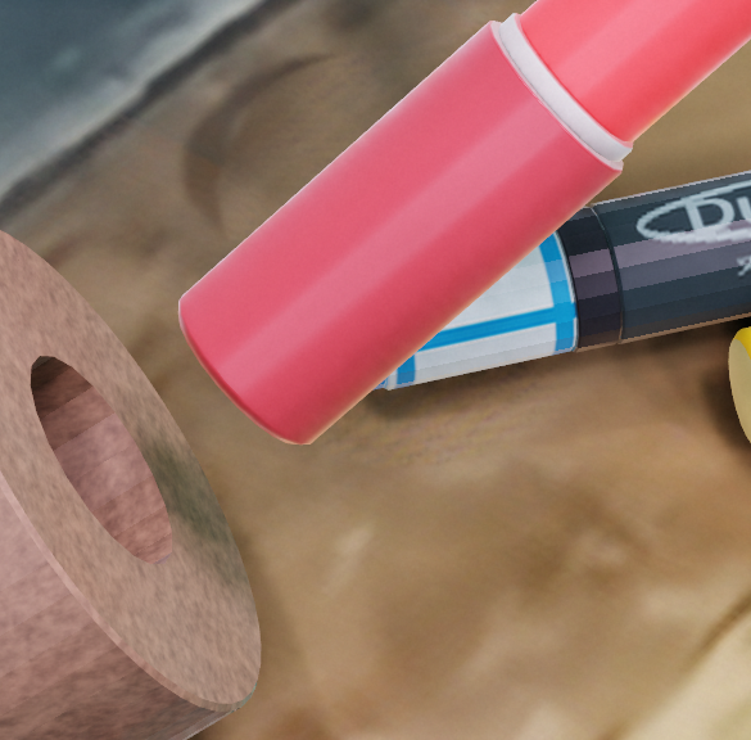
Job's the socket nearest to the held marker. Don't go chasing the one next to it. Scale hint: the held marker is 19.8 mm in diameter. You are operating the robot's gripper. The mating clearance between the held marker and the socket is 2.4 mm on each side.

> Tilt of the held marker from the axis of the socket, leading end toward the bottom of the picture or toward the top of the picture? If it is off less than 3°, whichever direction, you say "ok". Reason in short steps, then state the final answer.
Leading end at [239, 375]
50 mm back along its center line: [606, 52]
If it were straight, that would be at [654, 119]
The difference has a component of 83.1 px toward the top of the picture
At about 10.15 px/mm, that's 83.1 / 10.15 = 8.2 mm
Its tail end leans asin(8.2 / 50) = 9° that way, so its leading end points toward the bottom of the picture
Final answer: Down

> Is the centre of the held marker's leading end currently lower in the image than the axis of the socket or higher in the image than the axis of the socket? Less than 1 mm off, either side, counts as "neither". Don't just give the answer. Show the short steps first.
Leading end at [239, 375], socket at [102, 459]
Gap along the axis ≈ 17.2 mm
Pushed straight in, it lands at [102, 460]
Its miss has a component of 0.5 px toward the bottom of the picture
Scale that way ≈ 9.72 px/mm
Offset = 0.5 / 9.72 = 0.1 mm
Final answer: neither
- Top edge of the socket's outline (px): [38, 356]
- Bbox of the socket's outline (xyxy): [30, 355, 171, 564]
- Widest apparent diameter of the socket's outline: 242 px
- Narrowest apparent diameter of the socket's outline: 77 px
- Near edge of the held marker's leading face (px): [216, 389]
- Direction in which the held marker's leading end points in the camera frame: [-0.73, 0.64, 0.26]
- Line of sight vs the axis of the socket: 72°
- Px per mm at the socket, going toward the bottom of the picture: 9.7
